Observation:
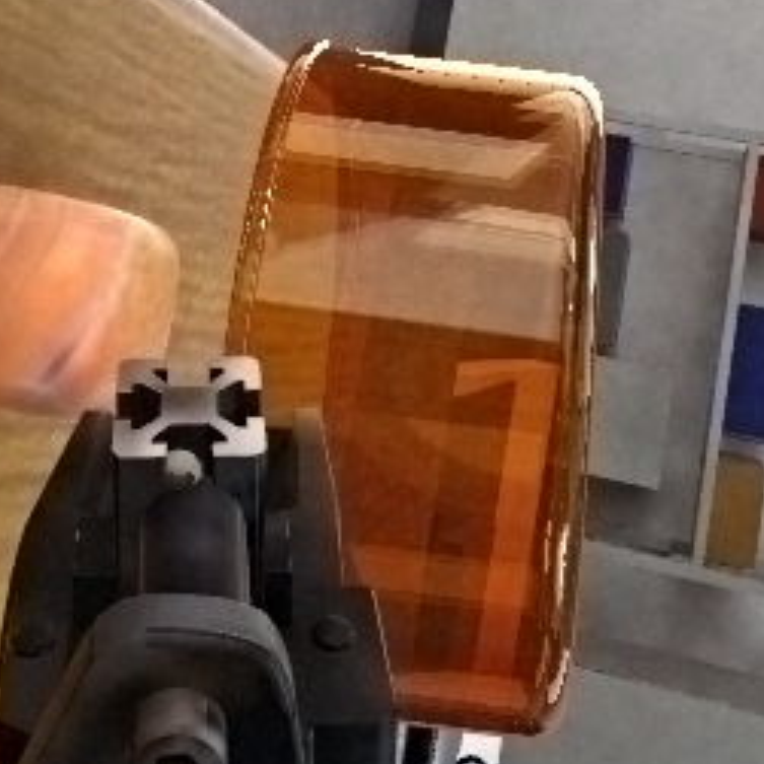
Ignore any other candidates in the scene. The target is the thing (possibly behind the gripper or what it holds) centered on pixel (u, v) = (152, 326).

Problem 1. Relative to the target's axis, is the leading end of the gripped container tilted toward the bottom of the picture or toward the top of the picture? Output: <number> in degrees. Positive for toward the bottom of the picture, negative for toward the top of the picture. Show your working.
Leading end at [286, 358]
30 mm back along its center line: [514, 386]
If it were straight, that would be at [511, 407]
The difference has a component of 21.4 px toward the top of the picture
At about 8.02 px/mm, that's 21.4 / 8.02 = 2.7 mm
Its back end leans asin(2.7 / 30) = 5° that way, so its leading end points toward the bottom of the picture
So: 5
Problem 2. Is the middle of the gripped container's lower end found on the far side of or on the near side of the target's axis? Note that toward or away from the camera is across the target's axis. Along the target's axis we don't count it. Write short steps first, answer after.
Leading end at [286, 358], target at [152, 326]
Gap along the axis ≈ 22.3 mm
Pushed straight on, it lands at [131, 324]
Its miss has a component of 20.3 px to the near side
Scale that way ≈ 2.3 px/mm
Offset = 20.3 / 2.3 = 8.8 mm
So: Near side
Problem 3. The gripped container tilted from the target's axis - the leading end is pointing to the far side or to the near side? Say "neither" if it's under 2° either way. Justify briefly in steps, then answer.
If it were straight, the gripped container would be seen about 77° from end-on
It's seen about 81° from end-on
Its back end leans 81 - 77 = 4° to the far side, so its leading end points to the near side
So: Near side
